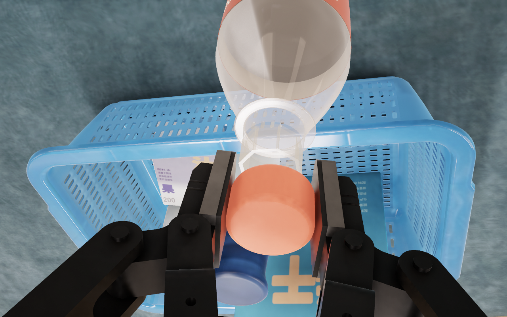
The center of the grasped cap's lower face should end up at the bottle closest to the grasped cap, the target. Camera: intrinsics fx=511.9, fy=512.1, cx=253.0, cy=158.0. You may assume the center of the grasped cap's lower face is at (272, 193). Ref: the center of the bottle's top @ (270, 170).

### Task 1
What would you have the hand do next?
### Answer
Tilt the grasped cap's tail end 7 degrees away from the viewer, pivoting on its leading end. Move the grasped cap 1.7 mm to the left and 3.2 mm away from the viewer. Then slide it straight on.
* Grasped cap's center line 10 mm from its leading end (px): (270, 214)
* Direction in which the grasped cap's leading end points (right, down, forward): [0.09, -0.65, 0.76]
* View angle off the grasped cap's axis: 45 degrees
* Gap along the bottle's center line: 13.4 mm
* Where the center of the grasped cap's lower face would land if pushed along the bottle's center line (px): (275, 164)
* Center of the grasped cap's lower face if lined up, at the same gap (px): (267, 198)
